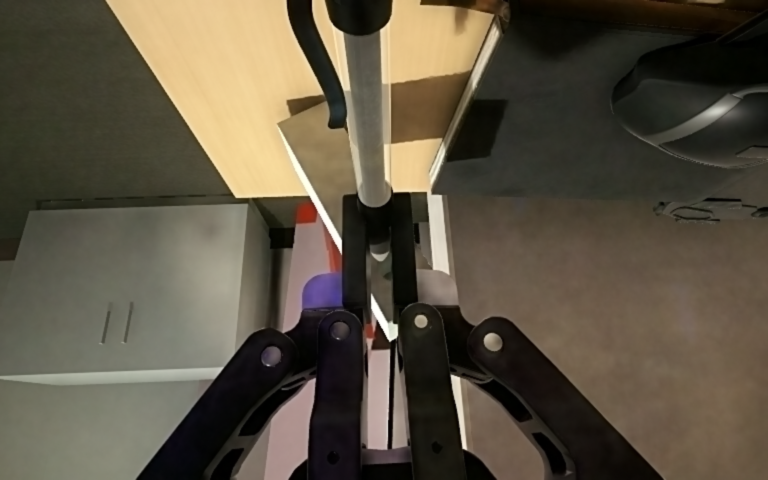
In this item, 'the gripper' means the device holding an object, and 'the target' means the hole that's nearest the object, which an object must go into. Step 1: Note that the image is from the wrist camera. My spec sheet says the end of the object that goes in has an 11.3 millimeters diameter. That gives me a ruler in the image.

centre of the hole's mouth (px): (394, 264)
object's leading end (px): (380, 257)
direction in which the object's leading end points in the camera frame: [0.02, 0.38, 0.93]
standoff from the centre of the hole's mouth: 25.0 mm
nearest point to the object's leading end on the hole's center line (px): (394, 245)
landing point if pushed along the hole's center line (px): (382, 275)
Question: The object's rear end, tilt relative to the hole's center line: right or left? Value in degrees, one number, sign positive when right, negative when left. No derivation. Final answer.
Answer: 0.3
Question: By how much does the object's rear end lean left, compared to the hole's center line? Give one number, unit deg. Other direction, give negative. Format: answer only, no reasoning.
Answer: -0.3
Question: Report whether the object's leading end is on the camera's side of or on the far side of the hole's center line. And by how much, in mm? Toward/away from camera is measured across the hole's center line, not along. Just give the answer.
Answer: camera's side, 4.9 mm
